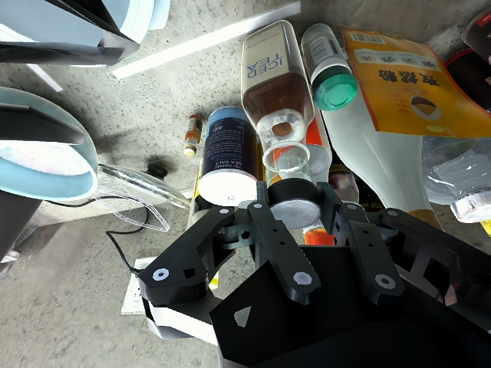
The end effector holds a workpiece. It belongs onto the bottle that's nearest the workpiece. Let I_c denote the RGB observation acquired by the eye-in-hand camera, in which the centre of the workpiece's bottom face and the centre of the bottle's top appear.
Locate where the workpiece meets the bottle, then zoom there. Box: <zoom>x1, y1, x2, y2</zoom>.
<zoom>250, 140, 350, 240</zoom>
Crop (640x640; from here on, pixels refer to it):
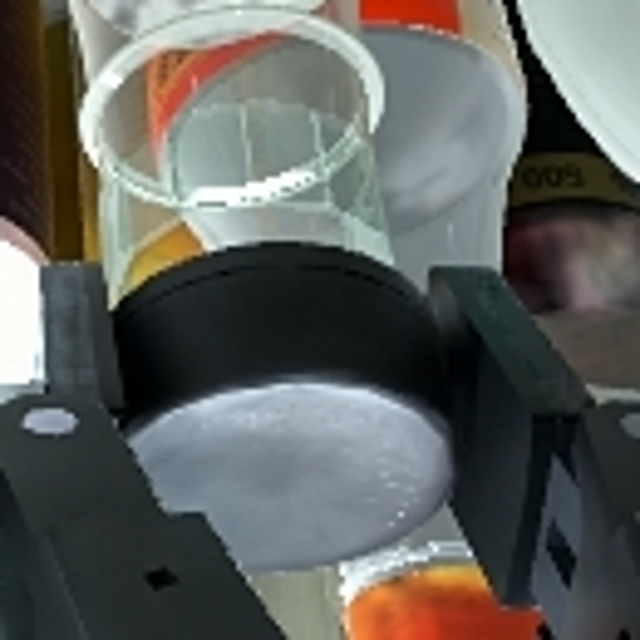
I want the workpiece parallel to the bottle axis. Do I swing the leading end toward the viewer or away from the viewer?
toward
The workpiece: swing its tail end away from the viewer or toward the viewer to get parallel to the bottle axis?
away
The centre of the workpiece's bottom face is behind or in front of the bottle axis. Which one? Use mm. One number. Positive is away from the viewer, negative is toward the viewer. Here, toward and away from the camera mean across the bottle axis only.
-0.1
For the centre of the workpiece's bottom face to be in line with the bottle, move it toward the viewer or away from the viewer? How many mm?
0.1 mm away
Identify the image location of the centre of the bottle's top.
(249, 287)
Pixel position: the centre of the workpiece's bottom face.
(261, 357)
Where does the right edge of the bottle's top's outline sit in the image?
(397, 268)
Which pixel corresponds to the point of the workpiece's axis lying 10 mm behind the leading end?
(271, 426)
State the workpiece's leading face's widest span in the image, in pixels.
349
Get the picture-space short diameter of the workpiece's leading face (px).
218
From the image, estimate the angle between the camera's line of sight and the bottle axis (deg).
56
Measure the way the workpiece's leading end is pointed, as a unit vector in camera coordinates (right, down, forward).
[0.03, -0.73, 0.68]
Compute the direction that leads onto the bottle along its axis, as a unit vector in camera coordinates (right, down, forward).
[0.00, -0.82, 0.58]
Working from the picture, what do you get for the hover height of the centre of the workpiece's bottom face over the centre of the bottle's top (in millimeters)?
10.0
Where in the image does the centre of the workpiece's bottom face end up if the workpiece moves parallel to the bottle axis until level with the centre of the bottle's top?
(252, 286)
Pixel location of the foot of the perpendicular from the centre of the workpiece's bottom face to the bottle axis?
(258, 358)
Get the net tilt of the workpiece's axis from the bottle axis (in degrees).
8
